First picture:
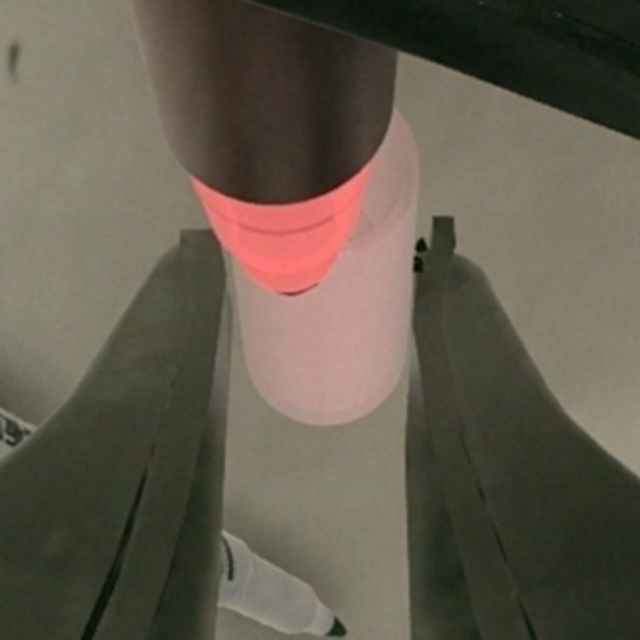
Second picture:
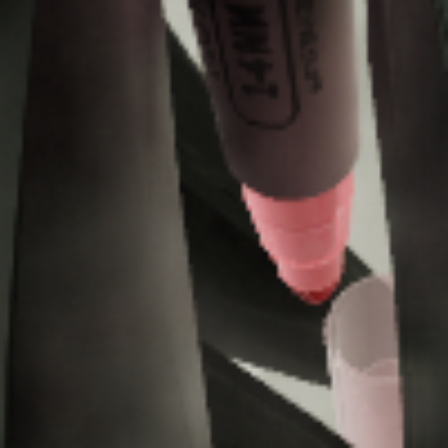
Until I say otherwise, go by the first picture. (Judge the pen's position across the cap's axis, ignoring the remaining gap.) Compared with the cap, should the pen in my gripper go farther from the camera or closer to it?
It should go farther from the camera.

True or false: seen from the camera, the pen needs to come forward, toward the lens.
False

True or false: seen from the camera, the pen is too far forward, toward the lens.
True

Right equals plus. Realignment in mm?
2 mm

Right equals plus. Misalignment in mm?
-2 mm
